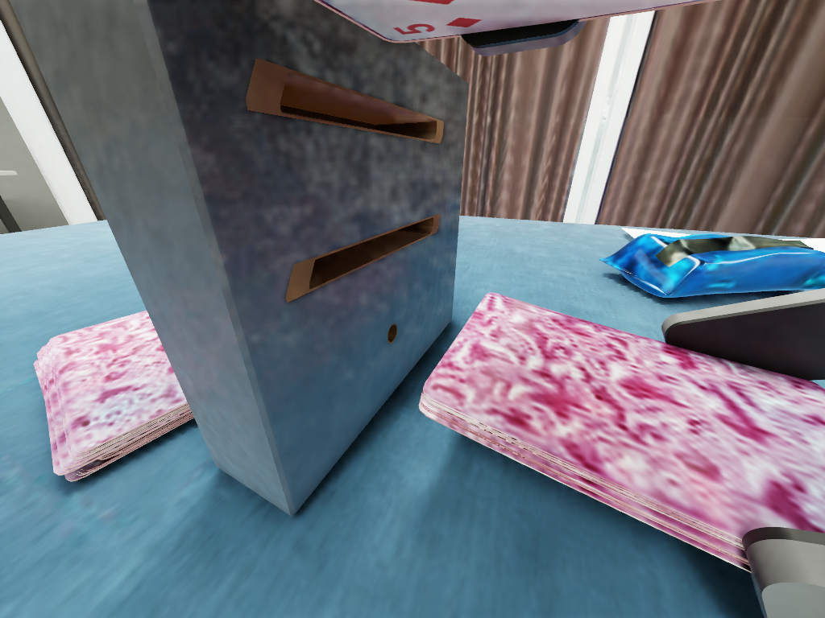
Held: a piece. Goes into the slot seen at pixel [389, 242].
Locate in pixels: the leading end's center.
(460, 334)

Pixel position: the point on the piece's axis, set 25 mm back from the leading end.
(550, 365)

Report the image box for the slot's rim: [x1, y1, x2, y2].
[309, 218, 433, 289]

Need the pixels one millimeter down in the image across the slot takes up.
3.7

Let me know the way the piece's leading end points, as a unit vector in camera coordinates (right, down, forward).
[-0.88, -0.29, 0.38]

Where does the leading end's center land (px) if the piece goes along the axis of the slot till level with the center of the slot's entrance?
(396, 318)

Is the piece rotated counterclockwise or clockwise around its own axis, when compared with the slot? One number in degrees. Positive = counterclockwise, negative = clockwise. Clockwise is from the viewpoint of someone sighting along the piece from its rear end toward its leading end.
3

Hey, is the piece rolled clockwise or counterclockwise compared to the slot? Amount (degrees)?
Counterclockwise, 3°

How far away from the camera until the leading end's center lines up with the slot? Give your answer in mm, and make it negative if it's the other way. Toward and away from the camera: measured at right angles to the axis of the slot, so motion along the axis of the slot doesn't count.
-13.0

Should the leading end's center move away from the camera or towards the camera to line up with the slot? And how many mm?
Towards, 13.0 mm

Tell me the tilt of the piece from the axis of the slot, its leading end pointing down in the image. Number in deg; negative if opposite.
-5

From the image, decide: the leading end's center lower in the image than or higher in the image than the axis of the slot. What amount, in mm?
Lower, 21.6 mm

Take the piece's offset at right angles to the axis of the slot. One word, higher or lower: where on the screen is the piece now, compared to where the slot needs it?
lower

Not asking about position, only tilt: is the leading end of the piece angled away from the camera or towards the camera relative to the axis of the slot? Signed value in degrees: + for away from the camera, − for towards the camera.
-1

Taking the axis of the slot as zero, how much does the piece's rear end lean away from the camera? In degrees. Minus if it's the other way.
1
